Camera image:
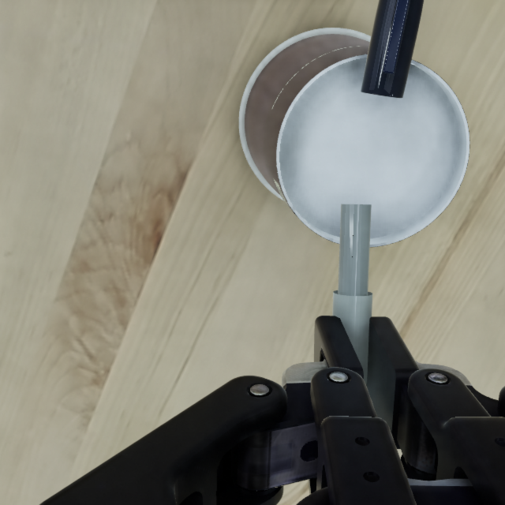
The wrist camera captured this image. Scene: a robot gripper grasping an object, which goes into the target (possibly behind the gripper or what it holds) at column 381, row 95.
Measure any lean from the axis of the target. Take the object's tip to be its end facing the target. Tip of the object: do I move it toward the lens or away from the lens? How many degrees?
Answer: Toward the lens, 11°
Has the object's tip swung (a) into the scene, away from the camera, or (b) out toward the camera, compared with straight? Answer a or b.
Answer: a
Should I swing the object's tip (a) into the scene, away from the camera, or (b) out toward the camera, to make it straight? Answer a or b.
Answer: b
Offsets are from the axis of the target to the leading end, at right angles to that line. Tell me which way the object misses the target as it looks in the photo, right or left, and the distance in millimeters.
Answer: Left, 0.7 millimeters
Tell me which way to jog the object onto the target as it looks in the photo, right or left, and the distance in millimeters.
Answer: Right, 0.7 millimeters
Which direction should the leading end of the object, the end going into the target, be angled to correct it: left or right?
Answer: right
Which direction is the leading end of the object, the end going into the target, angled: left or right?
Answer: left
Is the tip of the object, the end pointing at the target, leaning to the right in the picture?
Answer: No
